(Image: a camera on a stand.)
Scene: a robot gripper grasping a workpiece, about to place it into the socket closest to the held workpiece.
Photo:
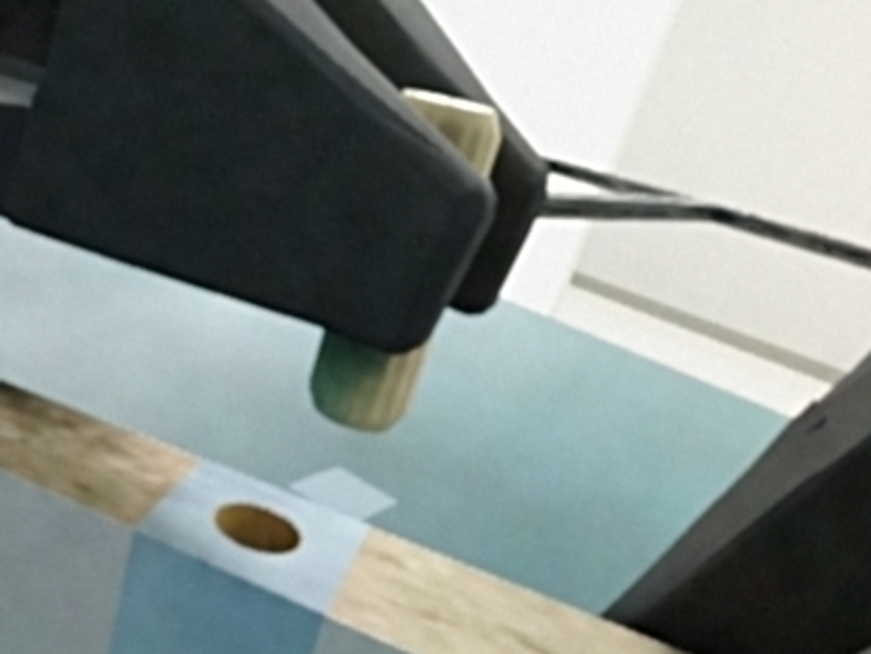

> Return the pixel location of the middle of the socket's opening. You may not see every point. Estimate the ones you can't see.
(257, 527)
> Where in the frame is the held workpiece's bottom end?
(351, 414)
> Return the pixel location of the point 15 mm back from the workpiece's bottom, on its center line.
(407, 233)
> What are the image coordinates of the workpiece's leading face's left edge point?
(303, 399)
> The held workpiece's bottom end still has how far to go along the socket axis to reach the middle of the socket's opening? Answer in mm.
13.7 mm
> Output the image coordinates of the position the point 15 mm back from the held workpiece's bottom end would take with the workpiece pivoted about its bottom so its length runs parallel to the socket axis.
(411, 234)
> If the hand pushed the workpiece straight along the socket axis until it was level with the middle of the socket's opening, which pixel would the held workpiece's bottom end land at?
(304, 556)
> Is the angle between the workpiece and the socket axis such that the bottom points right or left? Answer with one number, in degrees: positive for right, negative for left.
+1
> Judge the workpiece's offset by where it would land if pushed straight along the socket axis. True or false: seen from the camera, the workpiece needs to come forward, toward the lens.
False
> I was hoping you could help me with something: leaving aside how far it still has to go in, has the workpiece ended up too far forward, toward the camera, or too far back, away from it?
forward
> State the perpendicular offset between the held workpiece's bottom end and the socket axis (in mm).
4.9
